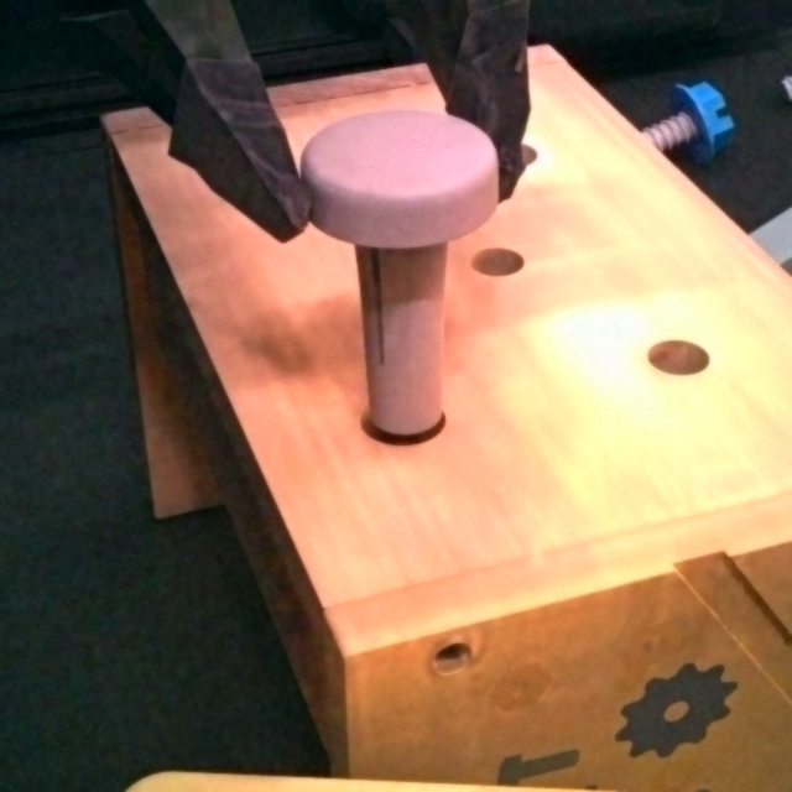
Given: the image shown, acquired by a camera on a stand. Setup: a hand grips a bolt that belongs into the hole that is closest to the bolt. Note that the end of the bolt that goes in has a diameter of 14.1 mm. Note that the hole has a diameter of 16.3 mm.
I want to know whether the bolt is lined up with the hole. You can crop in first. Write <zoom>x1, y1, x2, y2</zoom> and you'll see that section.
<zoom>250, 180, 630, 560</zoom>
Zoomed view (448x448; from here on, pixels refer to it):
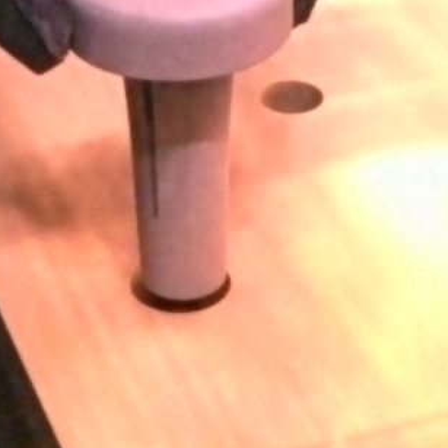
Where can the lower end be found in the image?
(183, 276)
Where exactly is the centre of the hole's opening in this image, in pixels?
(180, 281)
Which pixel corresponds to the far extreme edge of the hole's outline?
(179, 252)
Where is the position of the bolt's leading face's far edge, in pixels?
(183, 251)
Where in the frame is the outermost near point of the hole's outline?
(180, 312)
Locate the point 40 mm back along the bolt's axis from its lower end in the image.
(177, 59)
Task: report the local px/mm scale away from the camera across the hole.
3.7
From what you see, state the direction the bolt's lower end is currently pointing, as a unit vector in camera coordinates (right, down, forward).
[0.03, 0.81, 0.58]
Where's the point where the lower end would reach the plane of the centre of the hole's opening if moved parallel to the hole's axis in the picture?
(183, 287)
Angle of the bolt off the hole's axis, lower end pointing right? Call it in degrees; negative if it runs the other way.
1
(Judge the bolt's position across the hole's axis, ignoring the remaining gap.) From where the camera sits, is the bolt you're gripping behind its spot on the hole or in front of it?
In front
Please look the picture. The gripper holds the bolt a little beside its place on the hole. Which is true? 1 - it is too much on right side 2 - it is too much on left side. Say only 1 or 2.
1
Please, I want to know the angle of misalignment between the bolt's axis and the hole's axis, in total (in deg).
1 degree
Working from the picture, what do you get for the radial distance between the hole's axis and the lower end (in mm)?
1.7 mm
